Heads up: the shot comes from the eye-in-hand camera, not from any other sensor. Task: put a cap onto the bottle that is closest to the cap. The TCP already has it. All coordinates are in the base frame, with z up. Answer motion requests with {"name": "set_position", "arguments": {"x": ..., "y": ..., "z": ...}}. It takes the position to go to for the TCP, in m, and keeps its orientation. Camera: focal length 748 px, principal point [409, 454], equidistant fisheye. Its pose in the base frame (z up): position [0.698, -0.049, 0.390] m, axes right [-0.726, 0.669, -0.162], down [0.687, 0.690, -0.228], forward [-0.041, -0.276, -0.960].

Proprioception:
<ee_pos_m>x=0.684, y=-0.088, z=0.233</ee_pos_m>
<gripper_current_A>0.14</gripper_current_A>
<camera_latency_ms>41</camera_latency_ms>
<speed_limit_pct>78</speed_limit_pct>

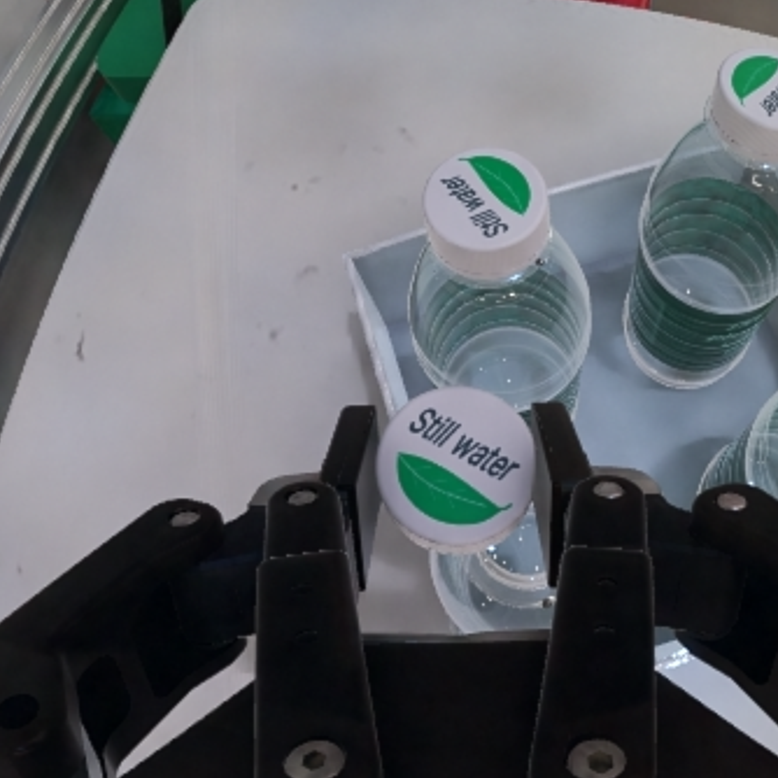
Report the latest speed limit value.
78%

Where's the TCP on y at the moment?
-0.088 m

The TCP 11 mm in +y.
{"name": "set_position", "arguments": {"x": 0.684, "y": -0.077, "z": 0.233}}
